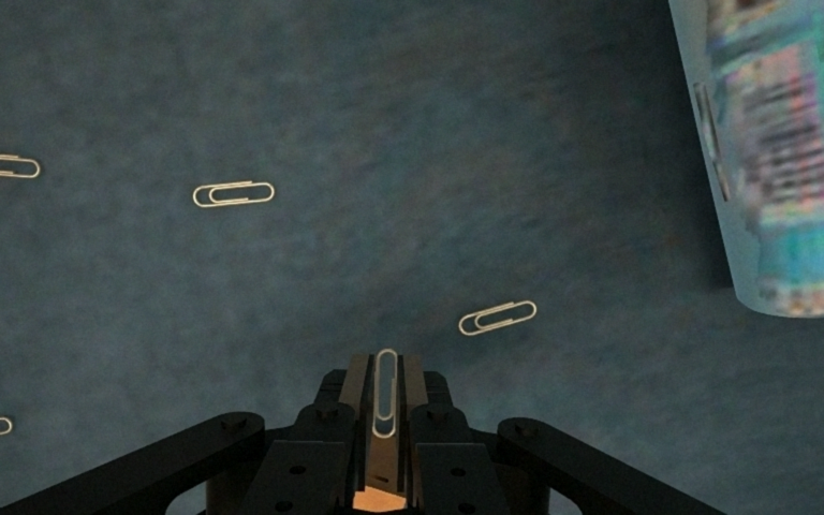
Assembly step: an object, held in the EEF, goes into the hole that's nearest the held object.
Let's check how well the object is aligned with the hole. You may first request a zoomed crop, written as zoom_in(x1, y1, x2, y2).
zoom_in(240, 285, 470, 515)
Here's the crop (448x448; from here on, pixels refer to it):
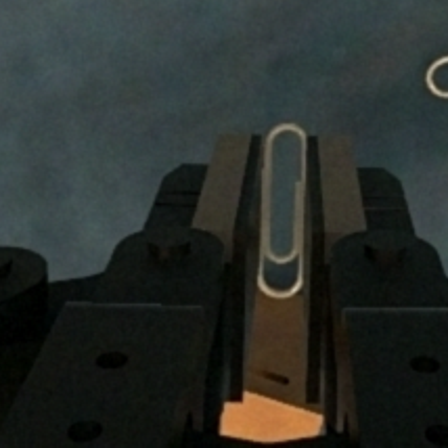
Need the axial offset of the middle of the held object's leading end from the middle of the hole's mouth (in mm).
16.1 mm
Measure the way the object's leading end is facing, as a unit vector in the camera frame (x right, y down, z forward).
[-0.04, 0.98, 0.17]
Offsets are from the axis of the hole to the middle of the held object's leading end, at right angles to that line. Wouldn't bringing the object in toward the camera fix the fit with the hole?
No
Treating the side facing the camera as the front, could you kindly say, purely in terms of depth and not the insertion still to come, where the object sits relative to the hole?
In front of it
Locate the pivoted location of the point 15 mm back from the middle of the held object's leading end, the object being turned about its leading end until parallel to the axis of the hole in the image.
[309, 211]
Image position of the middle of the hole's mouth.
[264, 373]
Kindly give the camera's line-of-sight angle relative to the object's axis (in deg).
61°
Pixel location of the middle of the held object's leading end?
[279, 297]
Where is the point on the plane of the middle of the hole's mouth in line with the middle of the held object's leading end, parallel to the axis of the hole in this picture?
[249, 388]
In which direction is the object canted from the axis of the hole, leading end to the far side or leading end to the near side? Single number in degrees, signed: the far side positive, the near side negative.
+3
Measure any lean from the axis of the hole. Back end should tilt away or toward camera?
away
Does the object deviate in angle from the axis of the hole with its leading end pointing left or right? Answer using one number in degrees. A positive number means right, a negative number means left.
+16
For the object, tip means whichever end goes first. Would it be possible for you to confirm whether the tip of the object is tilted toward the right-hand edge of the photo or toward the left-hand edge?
It is tilted toward the right-hand edge.
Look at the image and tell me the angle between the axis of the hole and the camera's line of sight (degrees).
59°
